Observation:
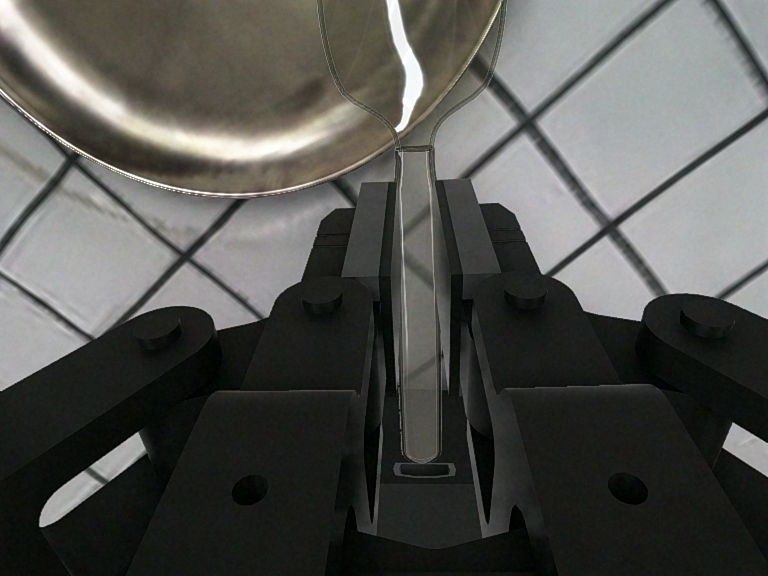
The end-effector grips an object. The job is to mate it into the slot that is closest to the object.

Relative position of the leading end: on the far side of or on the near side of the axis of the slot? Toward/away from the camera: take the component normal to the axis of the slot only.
Far side
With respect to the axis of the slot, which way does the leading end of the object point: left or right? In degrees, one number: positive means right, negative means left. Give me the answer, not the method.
1.2
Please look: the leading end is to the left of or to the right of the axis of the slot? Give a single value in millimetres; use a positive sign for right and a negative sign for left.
-1
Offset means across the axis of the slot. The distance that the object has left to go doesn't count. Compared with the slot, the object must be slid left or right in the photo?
Right
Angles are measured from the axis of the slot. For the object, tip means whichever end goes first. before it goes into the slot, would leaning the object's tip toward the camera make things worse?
no
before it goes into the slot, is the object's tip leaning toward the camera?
no
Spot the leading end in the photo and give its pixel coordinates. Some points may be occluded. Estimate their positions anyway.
(421, 463)
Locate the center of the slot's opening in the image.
(424, 470)
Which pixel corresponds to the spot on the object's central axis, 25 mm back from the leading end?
(419, 392)
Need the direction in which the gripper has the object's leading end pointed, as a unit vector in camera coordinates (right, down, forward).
[0.06, 0.86, 0.50]
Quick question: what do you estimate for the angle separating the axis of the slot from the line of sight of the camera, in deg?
45.7
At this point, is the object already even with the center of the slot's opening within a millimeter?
Yes
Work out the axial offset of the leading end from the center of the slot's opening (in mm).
1
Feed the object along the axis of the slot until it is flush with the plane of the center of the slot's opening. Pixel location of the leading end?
(421, 465)
